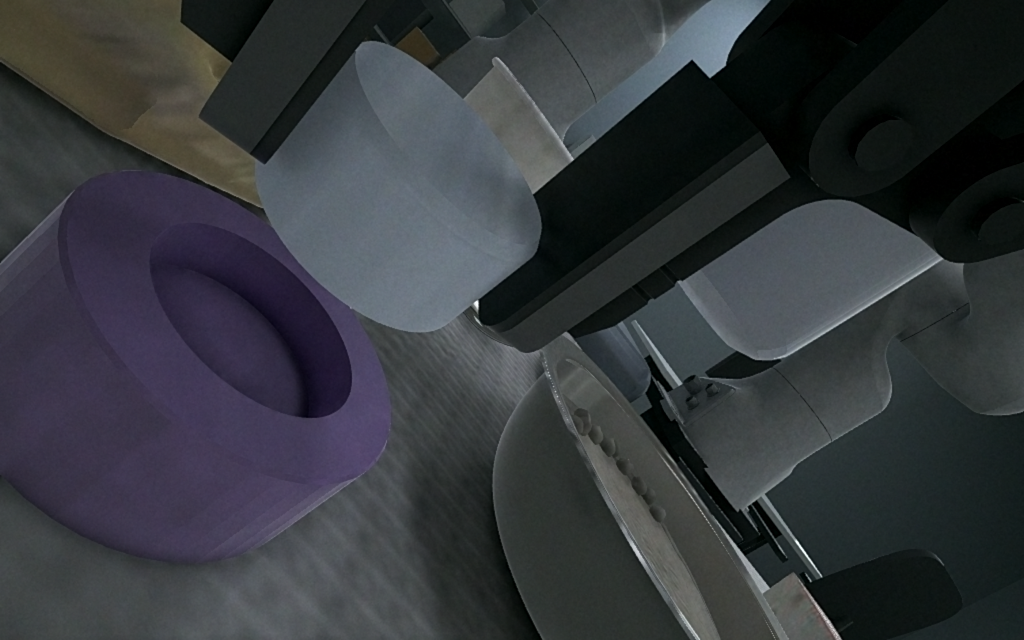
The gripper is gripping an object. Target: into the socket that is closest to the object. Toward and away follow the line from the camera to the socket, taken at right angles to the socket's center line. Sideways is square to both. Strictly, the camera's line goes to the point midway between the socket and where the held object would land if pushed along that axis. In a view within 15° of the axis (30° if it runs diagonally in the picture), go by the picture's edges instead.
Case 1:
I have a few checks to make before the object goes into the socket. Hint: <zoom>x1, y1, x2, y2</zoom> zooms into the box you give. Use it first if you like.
<zoom>0, 20, 620, 640</zoom>
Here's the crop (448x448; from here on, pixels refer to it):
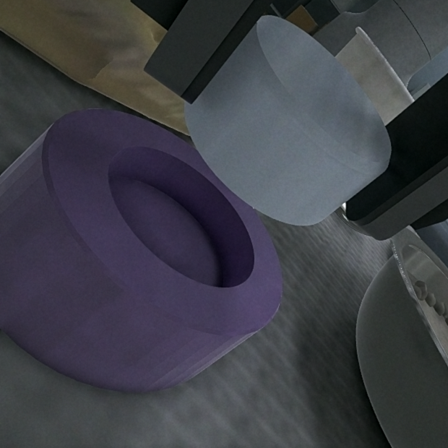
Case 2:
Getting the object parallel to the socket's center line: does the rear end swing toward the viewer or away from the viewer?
away
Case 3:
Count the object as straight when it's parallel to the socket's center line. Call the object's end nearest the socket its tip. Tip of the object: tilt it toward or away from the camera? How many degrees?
Toward, 14°
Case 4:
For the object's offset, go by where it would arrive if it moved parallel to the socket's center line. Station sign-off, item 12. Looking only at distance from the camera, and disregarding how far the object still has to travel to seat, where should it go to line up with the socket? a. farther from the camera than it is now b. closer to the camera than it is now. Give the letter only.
a
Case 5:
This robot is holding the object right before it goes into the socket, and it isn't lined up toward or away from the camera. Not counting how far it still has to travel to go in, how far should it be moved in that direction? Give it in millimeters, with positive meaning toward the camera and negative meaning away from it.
-6.6 mm
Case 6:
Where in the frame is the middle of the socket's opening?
(191, 215)
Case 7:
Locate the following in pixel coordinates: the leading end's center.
(268, 151)
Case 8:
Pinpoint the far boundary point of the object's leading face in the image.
(296, 126)
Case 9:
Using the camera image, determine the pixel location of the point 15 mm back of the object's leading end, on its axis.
(325, 96)
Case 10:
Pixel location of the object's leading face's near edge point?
(227, 187)
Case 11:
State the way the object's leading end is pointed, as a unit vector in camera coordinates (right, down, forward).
[-0.73, 0.53, 0.43]
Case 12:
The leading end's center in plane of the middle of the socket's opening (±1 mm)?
no
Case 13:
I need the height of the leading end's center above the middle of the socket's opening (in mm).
23.2 mm
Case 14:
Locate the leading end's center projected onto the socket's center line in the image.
(275, 145)
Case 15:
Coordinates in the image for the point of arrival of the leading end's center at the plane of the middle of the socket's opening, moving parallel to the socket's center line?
(177, 226)
